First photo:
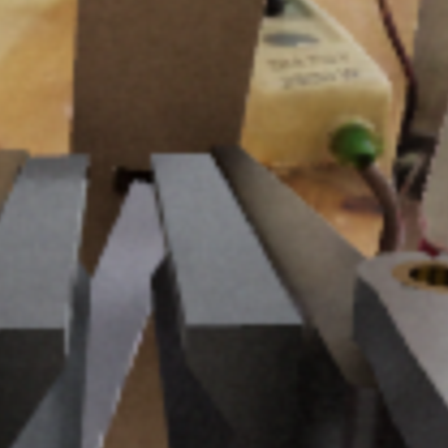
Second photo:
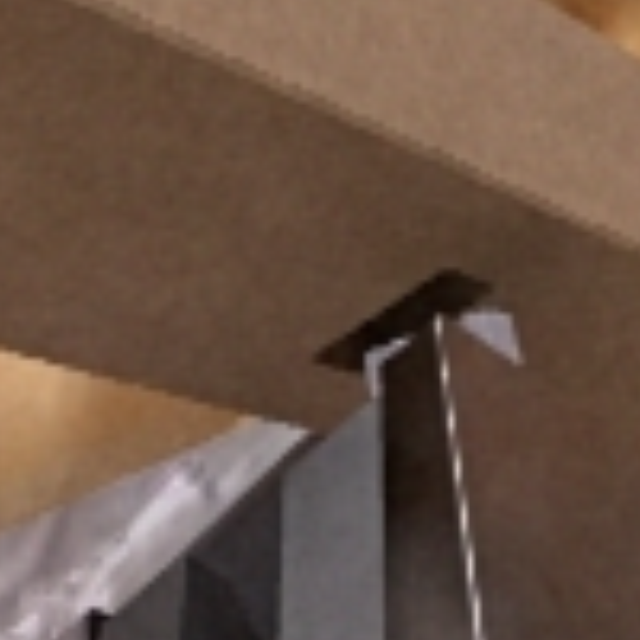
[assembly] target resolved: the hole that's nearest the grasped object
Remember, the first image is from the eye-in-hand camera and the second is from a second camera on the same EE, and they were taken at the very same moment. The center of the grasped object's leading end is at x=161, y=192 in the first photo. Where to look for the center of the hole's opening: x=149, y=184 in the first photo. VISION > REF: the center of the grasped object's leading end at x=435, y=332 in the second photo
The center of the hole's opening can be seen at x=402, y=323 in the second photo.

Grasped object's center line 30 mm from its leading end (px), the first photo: x=96, y=358
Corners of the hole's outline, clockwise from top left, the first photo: x=114, y=167, x=188, y=175, x=184, y=201, x=112, y=193
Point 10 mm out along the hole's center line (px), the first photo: x=145, y=227
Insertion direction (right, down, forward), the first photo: [0.07, -0.74, 0.67]
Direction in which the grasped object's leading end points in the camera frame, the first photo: [0.29, -0.80, 0.52]
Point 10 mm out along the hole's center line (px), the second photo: x=451, y=482
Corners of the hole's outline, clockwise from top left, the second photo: x=306, y=359, x=447, y=267, x=499, y=287, x=361, y=375
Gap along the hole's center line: 1.5 mm
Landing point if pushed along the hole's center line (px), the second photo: x=428, y=309
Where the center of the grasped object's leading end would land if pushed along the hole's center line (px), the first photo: x=161, y=186
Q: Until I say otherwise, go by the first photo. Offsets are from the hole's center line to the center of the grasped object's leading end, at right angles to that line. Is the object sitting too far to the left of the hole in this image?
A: No
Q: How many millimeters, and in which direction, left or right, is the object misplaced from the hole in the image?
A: 1.8 mm, right
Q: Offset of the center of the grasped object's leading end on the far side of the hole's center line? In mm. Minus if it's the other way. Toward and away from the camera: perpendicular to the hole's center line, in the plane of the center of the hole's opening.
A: 0.2
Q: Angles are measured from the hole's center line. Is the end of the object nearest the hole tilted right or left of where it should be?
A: right
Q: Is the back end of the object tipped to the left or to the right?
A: left
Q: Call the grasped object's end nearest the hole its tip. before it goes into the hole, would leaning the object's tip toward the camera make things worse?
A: yes
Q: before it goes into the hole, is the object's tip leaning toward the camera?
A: yes
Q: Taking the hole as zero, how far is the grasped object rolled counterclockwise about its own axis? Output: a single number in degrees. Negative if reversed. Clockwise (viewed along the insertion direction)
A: 1
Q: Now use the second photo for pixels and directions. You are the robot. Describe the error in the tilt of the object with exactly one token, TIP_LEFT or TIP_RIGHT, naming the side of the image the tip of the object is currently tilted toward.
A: TIP_RIGHT
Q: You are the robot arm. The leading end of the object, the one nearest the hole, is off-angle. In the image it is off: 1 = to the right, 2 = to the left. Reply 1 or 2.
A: 1
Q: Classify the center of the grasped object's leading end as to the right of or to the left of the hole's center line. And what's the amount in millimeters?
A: Right, 1.6 mm
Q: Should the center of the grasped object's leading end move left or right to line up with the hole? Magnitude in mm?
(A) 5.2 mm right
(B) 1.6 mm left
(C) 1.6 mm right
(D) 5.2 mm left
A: B
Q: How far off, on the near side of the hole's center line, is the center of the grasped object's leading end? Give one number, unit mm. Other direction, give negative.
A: 0.8
